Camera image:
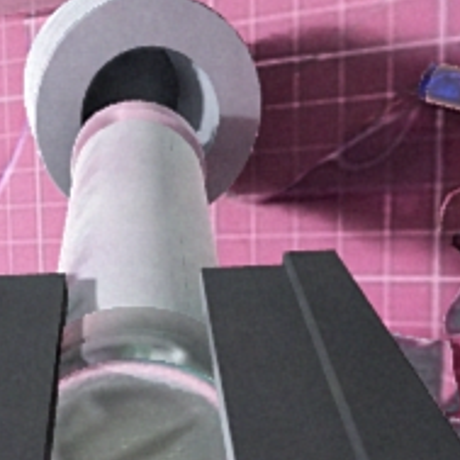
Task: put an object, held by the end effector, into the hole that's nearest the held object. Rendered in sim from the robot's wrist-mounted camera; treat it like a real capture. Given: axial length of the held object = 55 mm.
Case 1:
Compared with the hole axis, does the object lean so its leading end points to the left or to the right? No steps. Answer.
right
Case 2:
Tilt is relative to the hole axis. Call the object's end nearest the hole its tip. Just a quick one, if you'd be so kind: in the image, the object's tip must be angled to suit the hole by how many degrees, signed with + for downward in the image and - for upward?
+8.0°
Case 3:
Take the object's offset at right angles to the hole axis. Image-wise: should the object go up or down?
Up
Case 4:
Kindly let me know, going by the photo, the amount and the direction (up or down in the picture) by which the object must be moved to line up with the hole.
Up, 5.4 mm
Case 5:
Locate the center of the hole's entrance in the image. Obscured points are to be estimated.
[150, 119]
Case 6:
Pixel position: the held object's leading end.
[138, 163]
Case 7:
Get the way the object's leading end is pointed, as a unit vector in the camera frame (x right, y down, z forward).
[0.03, -0.57, 0.82]
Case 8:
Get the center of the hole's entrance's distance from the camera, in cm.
10.7 cm
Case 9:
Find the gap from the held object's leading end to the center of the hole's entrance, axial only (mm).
4.5 mm
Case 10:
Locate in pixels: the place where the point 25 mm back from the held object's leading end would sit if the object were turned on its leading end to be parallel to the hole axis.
[180, 219]
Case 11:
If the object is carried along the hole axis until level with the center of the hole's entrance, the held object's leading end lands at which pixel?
[132, 155]
